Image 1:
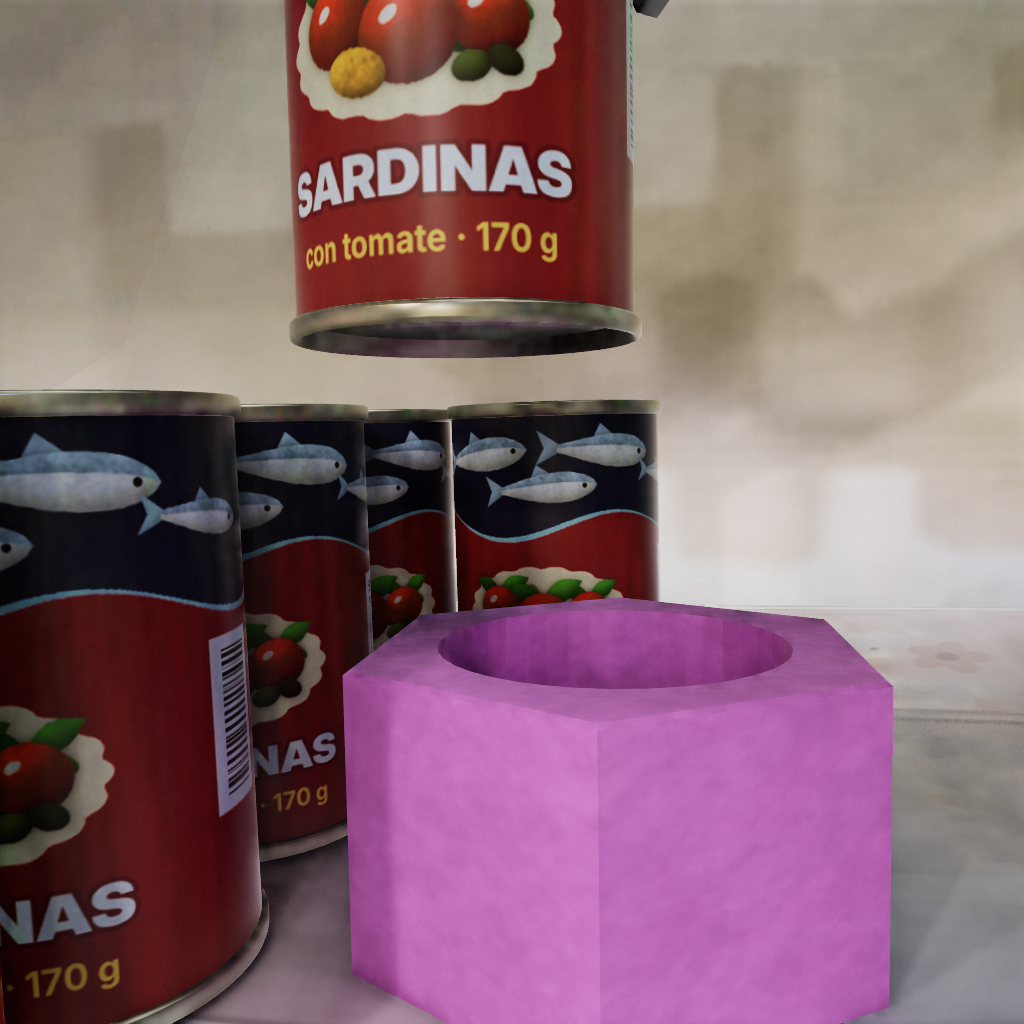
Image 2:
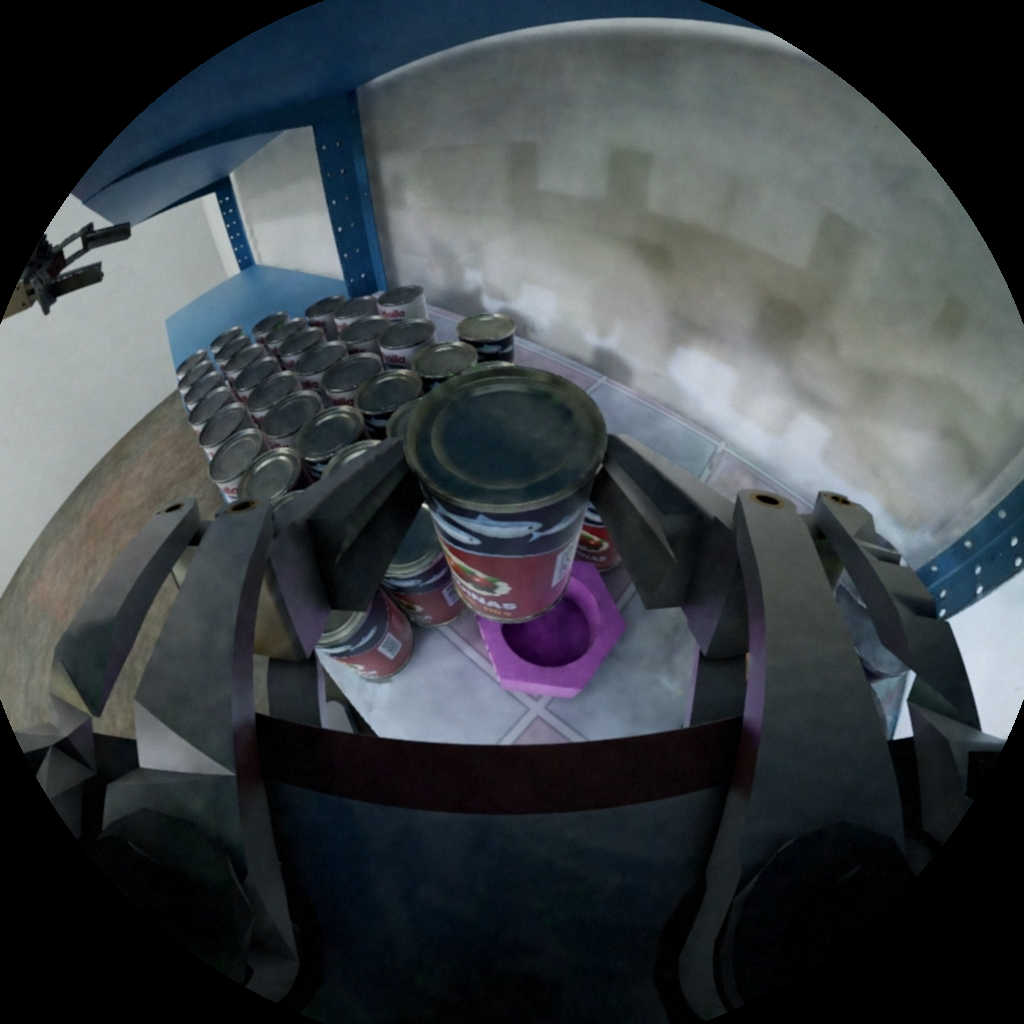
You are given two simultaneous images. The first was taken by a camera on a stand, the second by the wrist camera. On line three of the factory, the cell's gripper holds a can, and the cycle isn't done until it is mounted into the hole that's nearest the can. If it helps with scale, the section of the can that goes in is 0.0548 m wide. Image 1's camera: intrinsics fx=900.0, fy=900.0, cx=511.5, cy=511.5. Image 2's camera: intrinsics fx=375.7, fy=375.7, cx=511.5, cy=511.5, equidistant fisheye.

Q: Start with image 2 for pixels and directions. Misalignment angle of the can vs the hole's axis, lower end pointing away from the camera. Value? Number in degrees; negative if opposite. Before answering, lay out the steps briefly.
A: If it were straight, the can would be seen about 26° from end-on
It's seen about 25° from end-on
Its rear end leans 26 - 25 = 1° closer to the camera, so its lower end points farther from the camera
=> 1
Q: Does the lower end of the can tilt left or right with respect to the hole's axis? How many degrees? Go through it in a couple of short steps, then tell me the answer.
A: Lower end at (511, 566)
50 mm back along its center line: (508, 503)
If it were straight, that would be at (509, 502)
The difference has a component of 0.5 px left
At about 2.9 px/mm, that's 0.5 / 2.9 = 0.2 mm
Its rear end leans asin(0.2 / 50) = 0° that way
=> 0°
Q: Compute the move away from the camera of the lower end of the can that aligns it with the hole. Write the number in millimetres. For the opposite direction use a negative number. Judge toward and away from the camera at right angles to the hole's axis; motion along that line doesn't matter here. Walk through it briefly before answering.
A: Image 2: lower end at (511, 566), hole at (550, 617)
Image 1: lower end at (467, 343), hole at (611, 642)
Let g be the gap along the axis, d the offset away from image 2's camera, and s the offset to the right in image 2
s ≈ -22.1 mm
In image 2 it looks 18.4 mm out along the axis: 0.32 g + 0.93 d + 0.15 s = 18.4
In image 1 it looks 46.7 mm out along the axis: 0.98 g + 0.19 d + 0.11 s = 46.7
Solving: g = 48.9 mm, d = 6.5 mm
=> -6.5
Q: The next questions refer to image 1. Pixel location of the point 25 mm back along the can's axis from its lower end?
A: (463, 181)
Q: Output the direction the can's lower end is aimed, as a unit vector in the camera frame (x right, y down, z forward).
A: [0.02, 1.00, 0.08]
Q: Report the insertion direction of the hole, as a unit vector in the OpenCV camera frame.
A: [0.02, 1.00, 0.07]
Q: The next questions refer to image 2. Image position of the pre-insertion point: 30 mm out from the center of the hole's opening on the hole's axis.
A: (555, 598)
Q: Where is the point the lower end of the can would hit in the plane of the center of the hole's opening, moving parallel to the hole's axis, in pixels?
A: (512, 603)
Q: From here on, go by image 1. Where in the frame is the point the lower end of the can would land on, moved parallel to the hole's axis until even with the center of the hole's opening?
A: (473, 649)
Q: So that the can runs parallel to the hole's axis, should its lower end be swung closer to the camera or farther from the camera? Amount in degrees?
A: 1° closer
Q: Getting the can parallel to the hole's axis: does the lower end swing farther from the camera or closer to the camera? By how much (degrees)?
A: 1° closer
